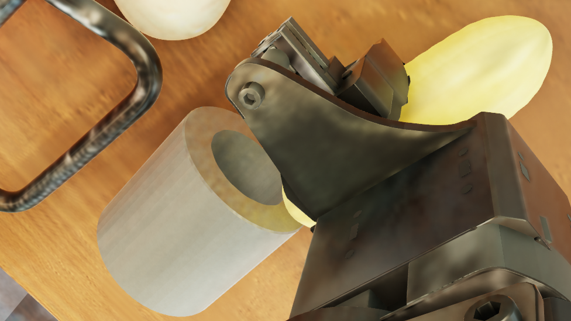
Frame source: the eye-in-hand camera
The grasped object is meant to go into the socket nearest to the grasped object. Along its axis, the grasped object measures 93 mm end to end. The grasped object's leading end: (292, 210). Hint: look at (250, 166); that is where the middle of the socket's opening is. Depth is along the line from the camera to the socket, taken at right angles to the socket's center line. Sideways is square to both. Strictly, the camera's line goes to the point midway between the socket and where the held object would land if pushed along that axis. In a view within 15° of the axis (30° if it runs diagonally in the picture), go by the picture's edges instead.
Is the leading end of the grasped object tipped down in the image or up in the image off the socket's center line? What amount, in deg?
Up, 5 degrees
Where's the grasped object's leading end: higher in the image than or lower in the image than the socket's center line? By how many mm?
Lower, 20.4 mm
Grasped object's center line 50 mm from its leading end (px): (413, 123)
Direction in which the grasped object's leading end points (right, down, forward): [-0.70, 0.54, 0.47]
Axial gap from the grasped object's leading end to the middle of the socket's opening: 1.8 mm
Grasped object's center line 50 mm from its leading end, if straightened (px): (404, 112)
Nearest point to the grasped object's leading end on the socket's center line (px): (253, 163)
